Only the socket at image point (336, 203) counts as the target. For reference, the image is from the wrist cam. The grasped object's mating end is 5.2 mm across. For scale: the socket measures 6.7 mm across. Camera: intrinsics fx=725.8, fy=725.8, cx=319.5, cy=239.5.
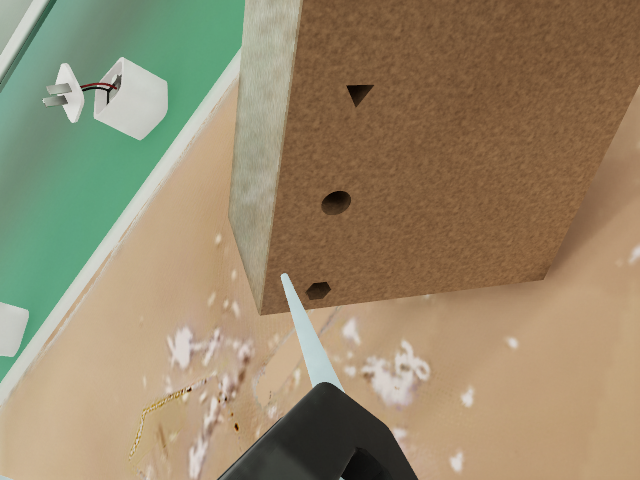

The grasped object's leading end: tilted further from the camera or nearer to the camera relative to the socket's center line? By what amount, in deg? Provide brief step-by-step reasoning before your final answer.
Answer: If it were straight, the grasped object would be seen about 48° from end-on
It's seen about 47° from end-on
Its tail end leans 48 - 47 = 1° nearer to the camera, so its leading end points further from the camera
Final answer: Further, 1°

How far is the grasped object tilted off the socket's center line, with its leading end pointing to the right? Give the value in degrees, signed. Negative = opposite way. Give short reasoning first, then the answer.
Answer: Leading end at [284, 275]
20 mm back along its center line: [313, 352]
If it were straight, that would be at [312, 354]
The difference has a component of 1.4 px to the right
At about 5.6 px/mm, that's 1.4 / 5.6 = 0.2 mm
Its tail end leans asin(0.2 / 20) = 1° that way, so its leading end points to the left
Final answer: -1

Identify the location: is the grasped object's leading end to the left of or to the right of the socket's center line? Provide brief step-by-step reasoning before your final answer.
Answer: Leading end at [284, 275], socket at [336, 203]
Gap along the axis ≈ 14.3 mm
Pushed straight in, it lands at [266, 228]
Its miss has a component of 73.8 px to the left
Scale that way ≈ 4.72 px/mm
Offset = 73.8 / 4.72 = 15.6 mm
Final answer: Left
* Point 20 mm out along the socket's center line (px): [367, 268]
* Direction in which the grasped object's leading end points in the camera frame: [-0.30, -0.65, 0.70]
